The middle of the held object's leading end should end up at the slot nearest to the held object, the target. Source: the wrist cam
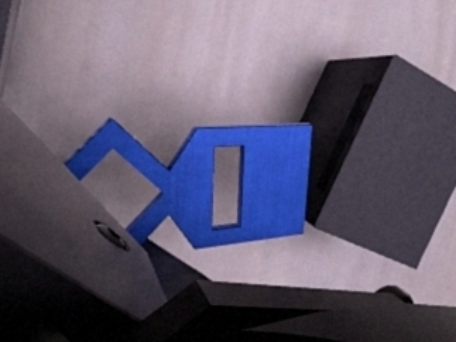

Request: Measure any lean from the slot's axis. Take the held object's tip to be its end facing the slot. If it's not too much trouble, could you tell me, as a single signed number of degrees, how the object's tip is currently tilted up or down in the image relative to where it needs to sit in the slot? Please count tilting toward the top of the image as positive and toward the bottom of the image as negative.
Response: +24°
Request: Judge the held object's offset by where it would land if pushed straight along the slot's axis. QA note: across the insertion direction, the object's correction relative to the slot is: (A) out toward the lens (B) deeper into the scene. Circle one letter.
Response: B
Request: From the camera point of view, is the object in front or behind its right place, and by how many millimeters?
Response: In front, 8 mm
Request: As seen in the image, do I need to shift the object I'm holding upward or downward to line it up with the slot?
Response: upward
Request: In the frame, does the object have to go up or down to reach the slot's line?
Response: It has to go up in the frame.
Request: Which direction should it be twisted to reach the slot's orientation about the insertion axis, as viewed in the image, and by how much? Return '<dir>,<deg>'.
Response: counterclockwise,2
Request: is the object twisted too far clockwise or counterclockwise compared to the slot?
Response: clockwise
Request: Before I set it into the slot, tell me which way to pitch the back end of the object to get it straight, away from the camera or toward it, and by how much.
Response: Away from the camera by 9°
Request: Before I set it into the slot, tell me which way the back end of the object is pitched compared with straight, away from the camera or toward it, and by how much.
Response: Toward the camera by 9°
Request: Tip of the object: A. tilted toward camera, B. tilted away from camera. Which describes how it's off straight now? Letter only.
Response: B
